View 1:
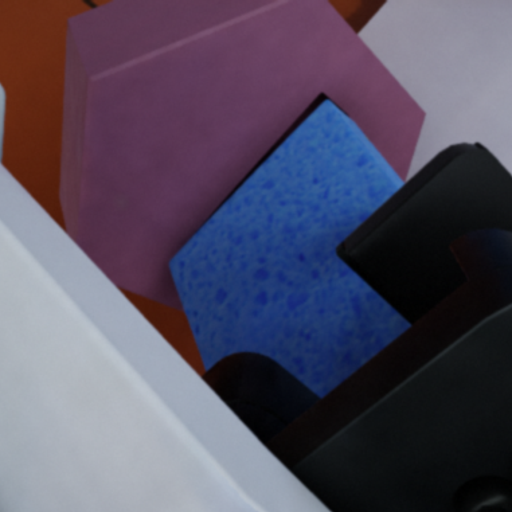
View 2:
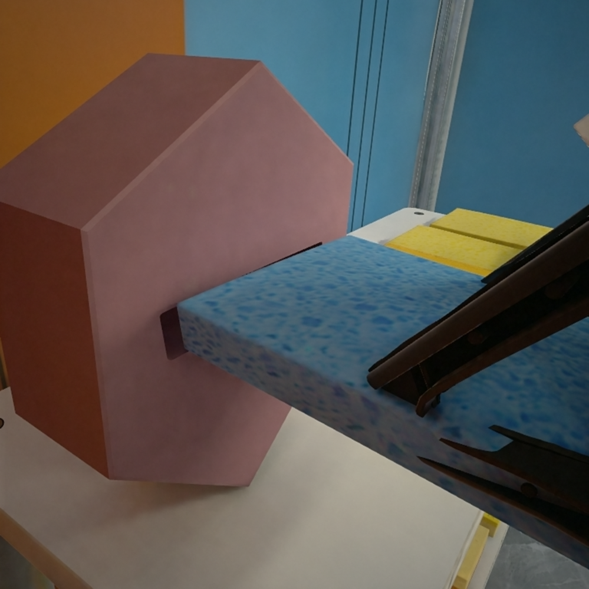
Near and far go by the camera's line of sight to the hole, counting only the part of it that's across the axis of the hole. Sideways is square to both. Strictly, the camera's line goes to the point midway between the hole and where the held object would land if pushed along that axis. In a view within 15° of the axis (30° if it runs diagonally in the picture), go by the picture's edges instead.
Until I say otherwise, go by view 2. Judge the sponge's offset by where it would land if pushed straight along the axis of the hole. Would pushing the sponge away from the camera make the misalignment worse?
No
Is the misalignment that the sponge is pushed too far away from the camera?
No
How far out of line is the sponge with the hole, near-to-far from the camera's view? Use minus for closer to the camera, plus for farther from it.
-2 mm
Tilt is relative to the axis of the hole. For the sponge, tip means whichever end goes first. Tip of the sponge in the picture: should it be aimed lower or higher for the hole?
lower
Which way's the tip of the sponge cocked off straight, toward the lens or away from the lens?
Away
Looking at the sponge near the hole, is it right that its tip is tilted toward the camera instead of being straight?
No
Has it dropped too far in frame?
No
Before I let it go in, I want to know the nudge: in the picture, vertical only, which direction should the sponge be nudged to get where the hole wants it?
Down
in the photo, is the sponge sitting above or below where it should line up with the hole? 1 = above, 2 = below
1
